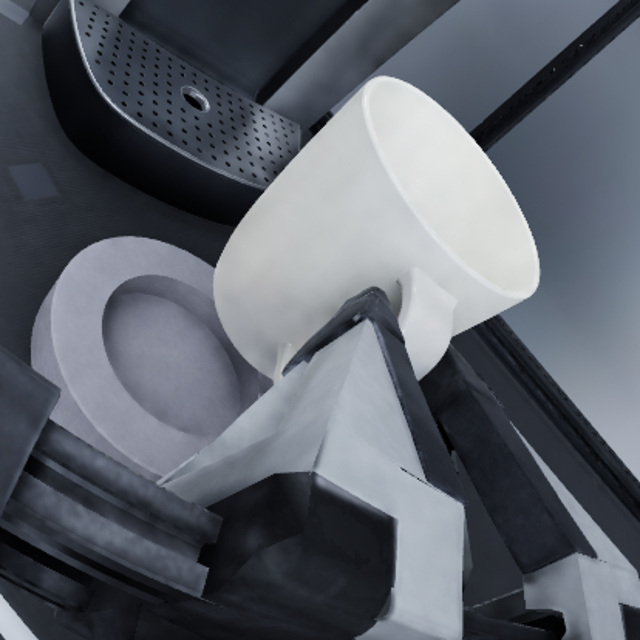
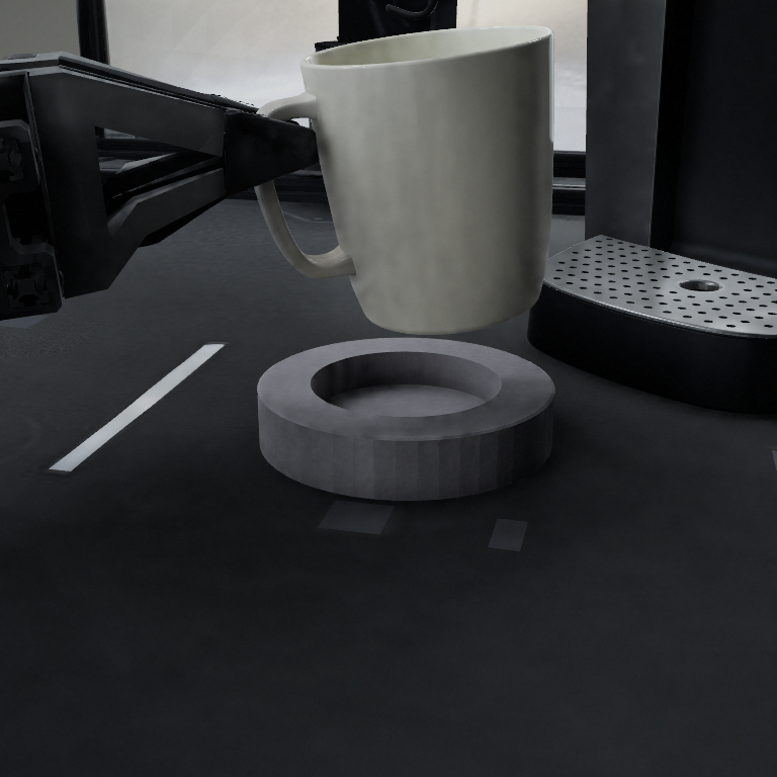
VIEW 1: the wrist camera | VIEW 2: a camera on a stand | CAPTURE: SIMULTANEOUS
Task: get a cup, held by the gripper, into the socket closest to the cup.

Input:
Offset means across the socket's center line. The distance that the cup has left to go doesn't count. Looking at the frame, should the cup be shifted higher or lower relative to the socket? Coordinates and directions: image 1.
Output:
Higher
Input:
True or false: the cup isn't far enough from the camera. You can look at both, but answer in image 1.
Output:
False
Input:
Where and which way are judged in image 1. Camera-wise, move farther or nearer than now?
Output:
Nearer
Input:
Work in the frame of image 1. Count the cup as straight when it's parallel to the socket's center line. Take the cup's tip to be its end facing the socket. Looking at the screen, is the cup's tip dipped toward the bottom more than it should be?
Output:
No
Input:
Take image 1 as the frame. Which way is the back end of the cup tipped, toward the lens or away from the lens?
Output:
Toward the lens
